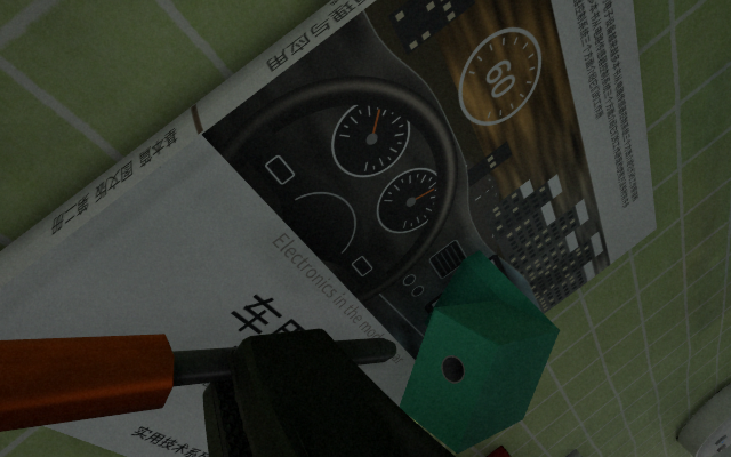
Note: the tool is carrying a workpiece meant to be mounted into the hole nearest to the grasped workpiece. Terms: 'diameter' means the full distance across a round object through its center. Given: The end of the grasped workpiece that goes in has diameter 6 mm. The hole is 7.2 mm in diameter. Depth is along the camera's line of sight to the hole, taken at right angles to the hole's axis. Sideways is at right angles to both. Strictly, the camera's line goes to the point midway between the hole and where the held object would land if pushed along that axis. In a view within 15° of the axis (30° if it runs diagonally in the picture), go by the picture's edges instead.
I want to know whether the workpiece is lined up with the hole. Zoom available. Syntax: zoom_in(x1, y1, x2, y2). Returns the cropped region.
zoom_in(320, 270, 490, 440)
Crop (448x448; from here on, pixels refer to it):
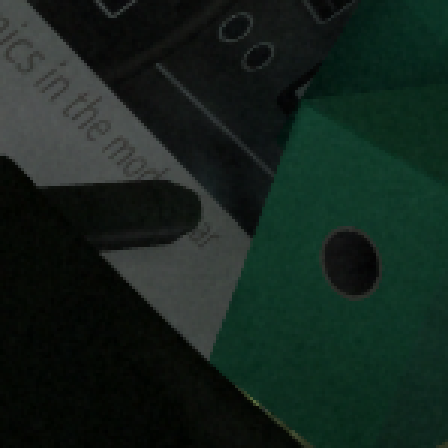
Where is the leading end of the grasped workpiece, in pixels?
(187, 209)
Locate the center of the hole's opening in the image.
(350, 262)
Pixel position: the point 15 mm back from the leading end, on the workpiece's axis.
(75, 219)
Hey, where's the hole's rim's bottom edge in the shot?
(359, 295)
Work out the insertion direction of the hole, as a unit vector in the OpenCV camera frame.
[0.66, 0.05, 0.75]
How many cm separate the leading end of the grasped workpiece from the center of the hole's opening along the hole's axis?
2.90 cm
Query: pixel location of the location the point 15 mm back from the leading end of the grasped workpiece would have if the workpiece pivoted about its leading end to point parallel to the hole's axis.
(80, 230)
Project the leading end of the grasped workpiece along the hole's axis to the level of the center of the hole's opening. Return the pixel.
(347, 177)
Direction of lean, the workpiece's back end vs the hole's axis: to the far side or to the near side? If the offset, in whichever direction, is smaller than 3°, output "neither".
neither
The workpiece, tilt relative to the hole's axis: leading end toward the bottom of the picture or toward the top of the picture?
down
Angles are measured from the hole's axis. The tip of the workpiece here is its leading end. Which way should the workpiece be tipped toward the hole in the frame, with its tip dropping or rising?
rising
